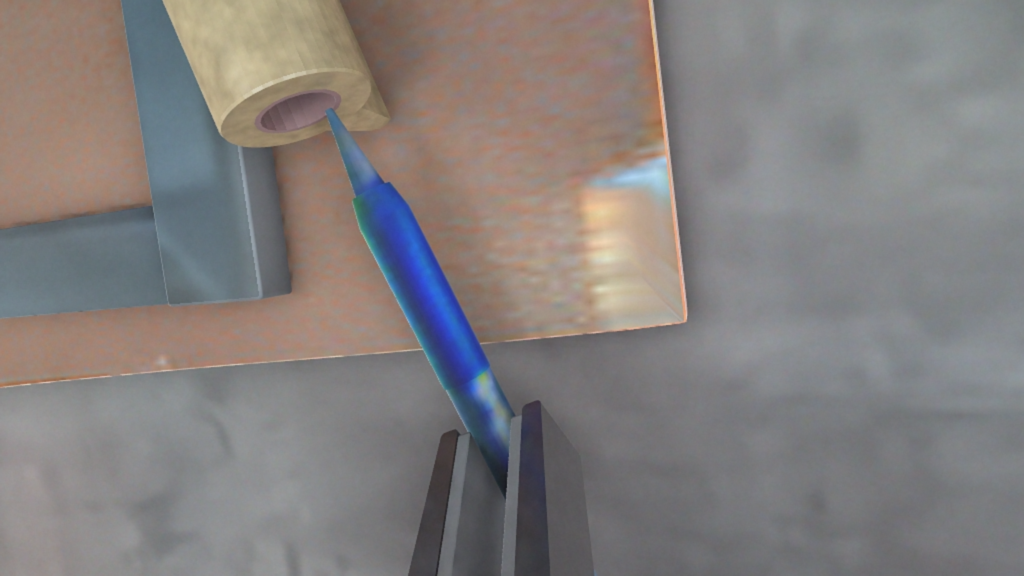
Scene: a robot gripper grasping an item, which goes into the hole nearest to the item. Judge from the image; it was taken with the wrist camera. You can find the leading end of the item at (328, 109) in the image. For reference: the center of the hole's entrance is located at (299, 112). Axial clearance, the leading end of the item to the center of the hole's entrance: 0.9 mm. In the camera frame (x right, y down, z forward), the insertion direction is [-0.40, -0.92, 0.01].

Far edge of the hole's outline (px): (305, 125)
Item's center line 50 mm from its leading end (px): (440, 324)
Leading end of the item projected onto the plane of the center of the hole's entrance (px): (326, 105)
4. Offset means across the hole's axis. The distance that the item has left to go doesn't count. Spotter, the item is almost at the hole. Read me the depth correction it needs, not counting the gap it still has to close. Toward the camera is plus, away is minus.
+1.6 mm
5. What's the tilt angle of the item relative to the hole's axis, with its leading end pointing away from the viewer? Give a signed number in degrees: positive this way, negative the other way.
-7
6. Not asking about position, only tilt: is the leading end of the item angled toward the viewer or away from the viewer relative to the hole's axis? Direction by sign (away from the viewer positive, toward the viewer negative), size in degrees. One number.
-7
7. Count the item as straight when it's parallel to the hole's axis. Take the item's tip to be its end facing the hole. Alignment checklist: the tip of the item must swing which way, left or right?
right
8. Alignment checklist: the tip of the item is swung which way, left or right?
left
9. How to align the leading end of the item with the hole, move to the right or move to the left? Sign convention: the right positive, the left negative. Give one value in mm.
-5.6
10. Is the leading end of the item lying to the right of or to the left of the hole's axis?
Right
